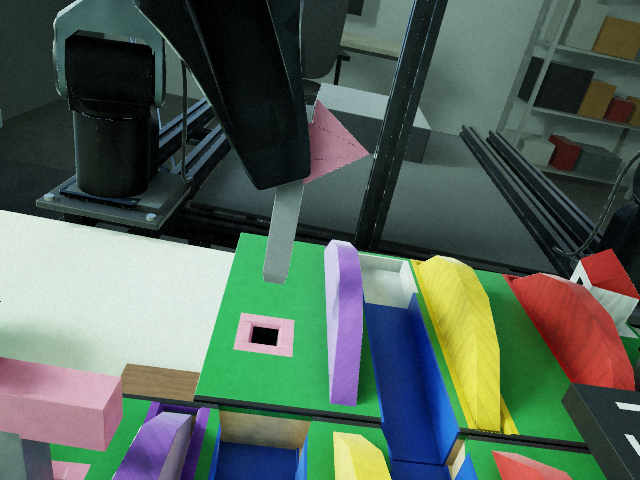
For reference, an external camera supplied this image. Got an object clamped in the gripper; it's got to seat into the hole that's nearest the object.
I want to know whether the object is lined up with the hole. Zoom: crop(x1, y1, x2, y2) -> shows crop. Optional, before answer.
crop(160, 200, 390, 430)
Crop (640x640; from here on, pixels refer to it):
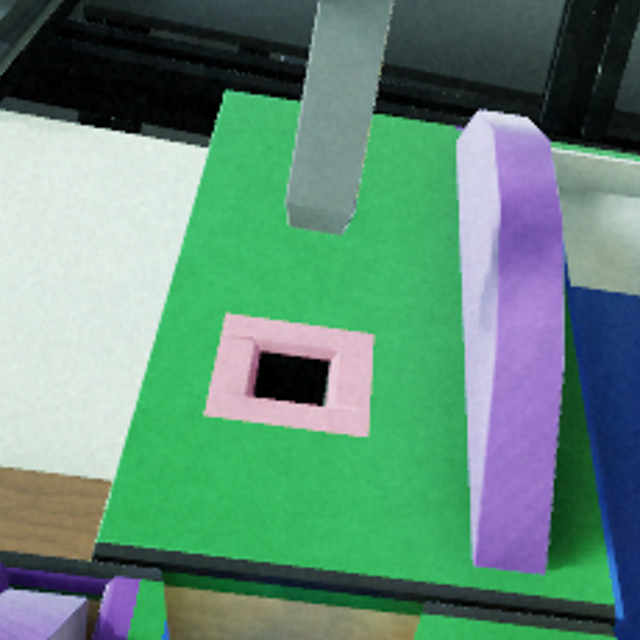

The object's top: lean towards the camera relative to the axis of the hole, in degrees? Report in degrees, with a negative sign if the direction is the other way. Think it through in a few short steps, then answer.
If it were straight, the object would be seen about 56° from end-on
It's seen about 70° from end-on
Its top leans 70 - 56 = 14° further from the camera, so its leading end points nearer to the camera
Final answer: -14

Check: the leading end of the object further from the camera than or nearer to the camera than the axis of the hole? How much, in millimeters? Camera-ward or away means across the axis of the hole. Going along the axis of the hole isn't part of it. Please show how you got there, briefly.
Leading end at (317, 223), hole at (293, 372)
Gap along the axis ≈ 25.7 mm
Pushed straight in, it lands at (294, 359)
Its miss has a component of 12.8 px further from the camera
Scale that way ≈ 4.24 px/mm
Offset = 12.8 / 4.24 = 3.0 mm
Final answer: 3.0 mm further
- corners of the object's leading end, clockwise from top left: (290, 209), (346, 218), (344, 238), (285, 228)
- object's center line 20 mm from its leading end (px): (340, 92)
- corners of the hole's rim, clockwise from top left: (257, 341), (336, 352), (331, 405), (248, 394)
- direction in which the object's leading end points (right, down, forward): [-0.19, 0.95, 0.24]
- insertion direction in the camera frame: [-0.19, 0.86, 0.47]
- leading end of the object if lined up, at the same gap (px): (317, 235)
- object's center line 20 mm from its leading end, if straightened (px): (337, 105)
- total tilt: 14°
